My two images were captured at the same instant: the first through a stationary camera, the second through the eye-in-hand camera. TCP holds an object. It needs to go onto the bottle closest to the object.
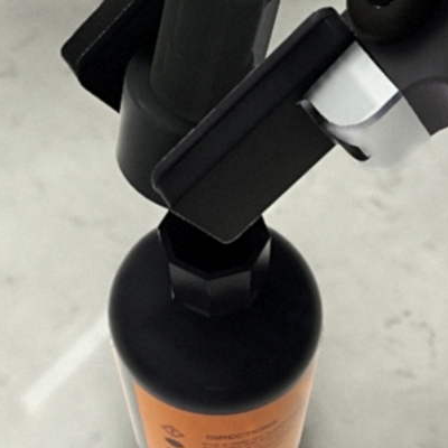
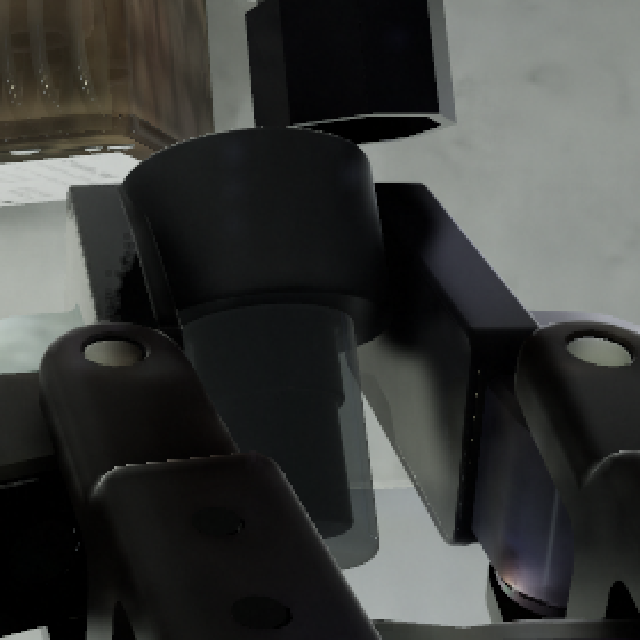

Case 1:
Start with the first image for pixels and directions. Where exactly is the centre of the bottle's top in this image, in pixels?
(214,231)
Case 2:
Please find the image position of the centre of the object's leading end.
(185,163)
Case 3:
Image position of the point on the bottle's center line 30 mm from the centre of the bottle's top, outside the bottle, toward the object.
(209,120)
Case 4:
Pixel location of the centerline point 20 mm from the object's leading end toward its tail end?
(206,73)
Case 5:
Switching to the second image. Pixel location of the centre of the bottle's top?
(354,132)
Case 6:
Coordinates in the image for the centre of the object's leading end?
(243,178)
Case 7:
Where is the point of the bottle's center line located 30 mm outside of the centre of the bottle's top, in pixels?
(382,416)
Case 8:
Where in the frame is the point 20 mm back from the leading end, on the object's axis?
(266,360)
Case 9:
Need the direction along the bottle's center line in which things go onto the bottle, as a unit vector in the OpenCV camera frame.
[-0.06, -0.99, 0.15]
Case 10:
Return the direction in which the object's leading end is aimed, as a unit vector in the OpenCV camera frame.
[-0.03, -0.91, 0.41]
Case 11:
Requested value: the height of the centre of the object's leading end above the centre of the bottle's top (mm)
5 mm
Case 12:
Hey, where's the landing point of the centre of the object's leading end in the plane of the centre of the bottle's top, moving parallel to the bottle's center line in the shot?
(239,136)
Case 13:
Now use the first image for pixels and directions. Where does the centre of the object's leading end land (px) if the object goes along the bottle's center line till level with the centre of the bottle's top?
(186,178)
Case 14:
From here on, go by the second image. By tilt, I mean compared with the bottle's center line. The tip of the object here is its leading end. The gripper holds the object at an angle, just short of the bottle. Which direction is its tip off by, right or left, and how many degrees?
Left, 3 degrees
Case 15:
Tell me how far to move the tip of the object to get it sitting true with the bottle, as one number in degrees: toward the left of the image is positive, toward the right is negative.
-3°
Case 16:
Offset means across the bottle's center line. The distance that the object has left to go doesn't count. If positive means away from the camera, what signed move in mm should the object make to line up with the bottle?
+4 mm
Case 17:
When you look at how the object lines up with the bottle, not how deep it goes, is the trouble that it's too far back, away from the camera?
No
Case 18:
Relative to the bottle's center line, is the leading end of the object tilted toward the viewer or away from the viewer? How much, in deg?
Away, 16°
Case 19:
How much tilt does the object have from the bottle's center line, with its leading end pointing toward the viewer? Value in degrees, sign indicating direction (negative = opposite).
-16
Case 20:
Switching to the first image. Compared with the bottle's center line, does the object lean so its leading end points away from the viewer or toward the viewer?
Toward
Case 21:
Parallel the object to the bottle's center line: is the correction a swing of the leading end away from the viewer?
Yes
